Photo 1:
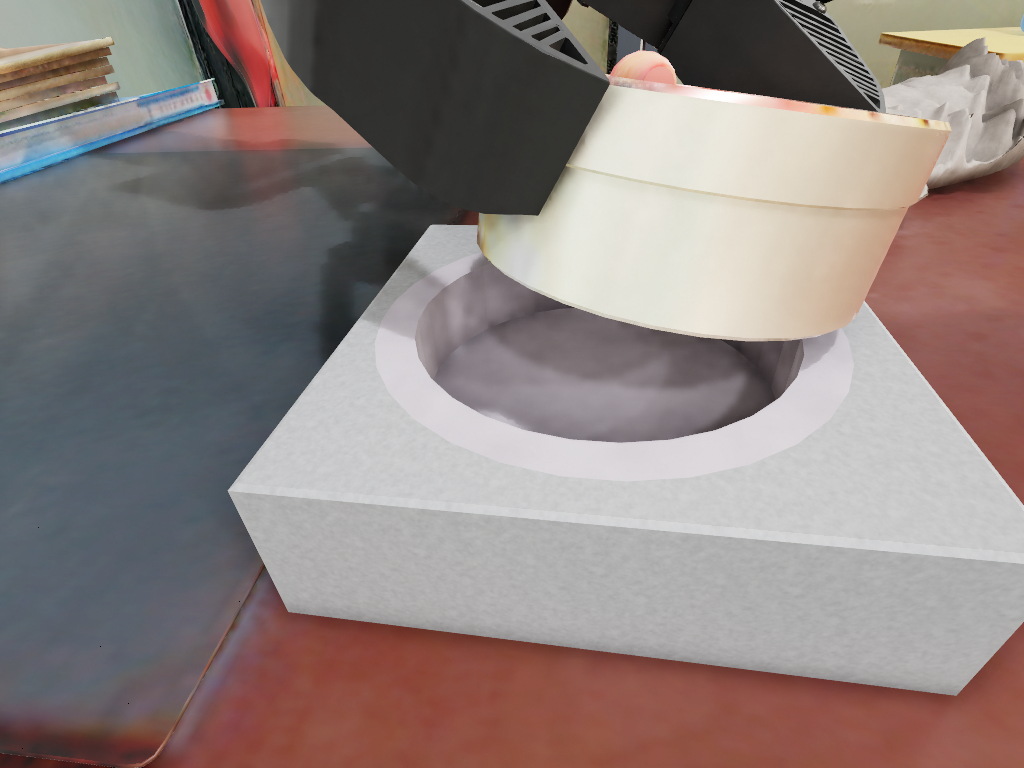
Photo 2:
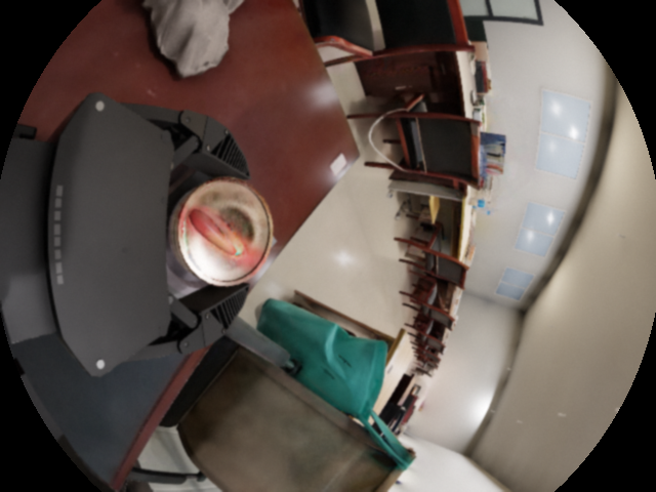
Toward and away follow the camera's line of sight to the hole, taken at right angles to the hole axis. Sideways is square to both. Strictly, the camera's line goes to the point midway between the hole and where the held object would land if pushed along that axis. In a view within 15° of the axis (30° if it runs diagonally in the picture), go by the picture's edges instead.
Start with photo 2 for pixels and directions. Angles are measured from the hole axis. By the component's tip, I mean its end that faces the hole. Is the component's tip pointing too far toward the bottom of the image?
Yes
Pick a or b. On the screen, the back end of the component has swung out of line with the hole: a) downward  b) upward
b
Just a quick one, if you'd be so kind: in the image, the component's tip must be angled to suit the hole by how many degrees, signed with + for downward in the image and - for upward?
-10°
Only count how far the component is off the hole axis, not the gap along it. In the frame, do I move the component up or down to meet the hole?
down
